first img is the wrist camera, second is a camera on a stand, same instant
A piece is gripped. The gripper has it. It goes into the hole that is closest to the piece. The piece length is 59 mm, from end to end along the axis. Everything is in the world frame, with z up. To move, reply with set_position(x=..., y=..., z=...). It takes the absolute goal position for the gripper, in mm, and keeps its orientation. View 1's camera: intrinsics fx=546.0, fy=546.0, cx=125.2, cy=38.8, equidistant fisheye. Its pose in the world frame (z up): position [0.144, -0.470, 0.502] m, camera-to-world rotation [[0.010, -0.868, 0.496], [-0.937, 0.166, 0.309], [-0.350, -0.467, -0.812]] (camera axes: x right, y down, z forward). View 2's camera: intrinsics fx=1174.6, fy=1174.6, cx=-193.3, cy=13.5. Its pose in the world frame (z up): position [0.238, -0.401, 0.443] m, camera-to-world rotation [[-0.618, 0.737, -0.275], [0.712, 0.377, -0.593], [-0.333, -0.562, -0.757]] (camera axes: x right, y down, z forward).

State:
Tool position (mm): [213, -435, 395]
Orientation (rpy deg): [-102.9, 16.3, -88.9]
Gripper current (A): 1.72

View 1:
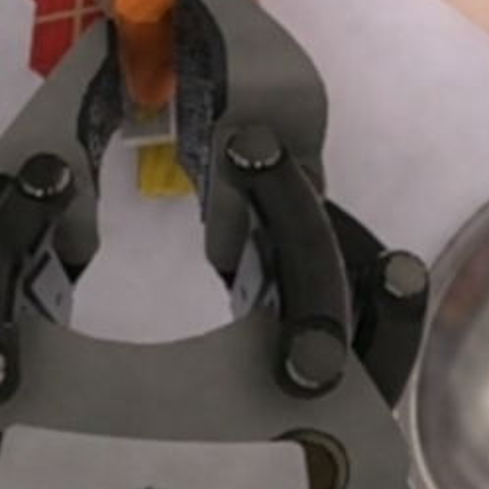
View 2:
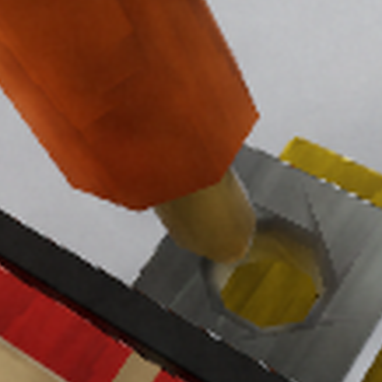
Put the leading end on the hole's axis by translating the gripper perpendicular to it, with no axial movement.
set_position(x=213, y=-432, z=395)
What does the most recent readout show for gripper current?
1.72 A
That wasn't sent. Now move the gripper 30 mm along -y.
set_position(x=213, y=-465, z=395)
